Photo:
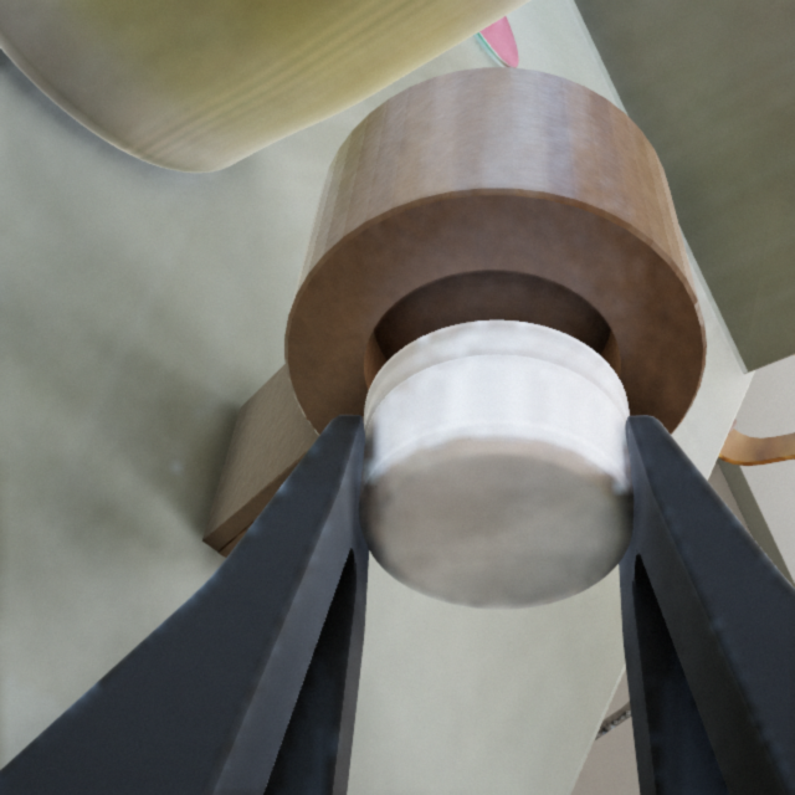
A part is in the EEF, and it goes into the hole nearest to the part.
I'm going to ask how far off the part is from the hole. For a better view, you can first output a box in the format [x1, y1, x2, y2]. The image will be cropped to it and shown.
[270, 200, 700, 630]
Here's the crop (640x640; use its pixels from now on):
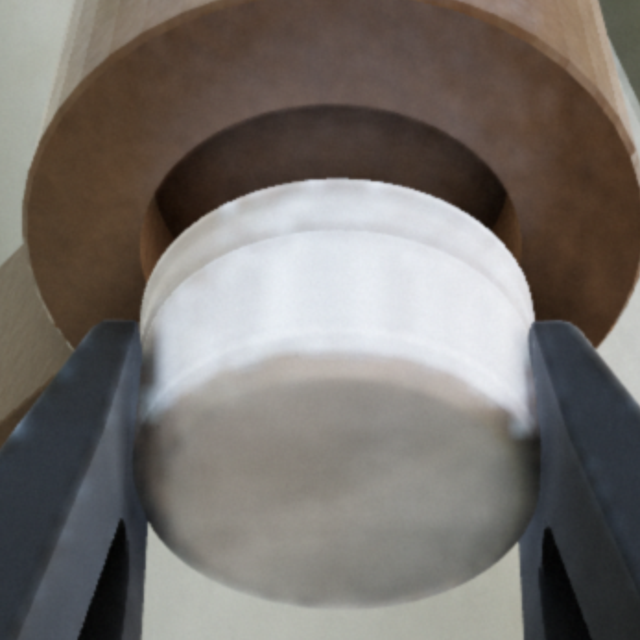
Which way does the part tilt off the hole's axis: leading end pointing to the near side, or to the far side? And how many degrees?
0°
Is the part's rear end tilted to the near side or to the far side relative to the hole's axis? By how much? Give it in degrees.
0°
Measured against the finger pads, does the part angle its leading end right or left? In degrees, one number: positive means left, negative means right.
0
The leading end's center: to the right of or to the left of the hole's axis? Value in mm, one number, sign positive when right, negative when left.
0.5
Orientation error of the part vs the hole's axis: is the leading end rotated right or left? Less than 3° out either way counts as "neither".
neither
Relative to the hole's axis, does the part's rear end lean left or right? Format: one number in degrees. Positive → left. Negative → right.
0
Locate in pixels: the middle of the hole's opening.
[328, 260]
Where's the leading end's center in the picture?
[334, 328]
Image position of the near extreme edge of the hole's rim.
[328, 103]
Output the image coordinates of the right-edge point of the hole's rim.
[520, 260]
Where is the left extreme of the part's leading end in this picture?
[142, 328]
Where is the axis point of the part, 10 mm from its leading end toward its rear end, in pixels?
[335, 420]
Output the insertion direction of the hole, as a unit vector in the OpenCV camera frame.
[0.08, -0.68, 0.73]
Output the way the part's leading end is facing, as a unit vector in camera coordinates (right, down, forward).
[0.07, -0.68, 0.73]
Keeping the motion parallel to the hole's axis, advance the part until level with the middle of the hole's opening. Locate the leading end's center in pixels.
[334, 262]
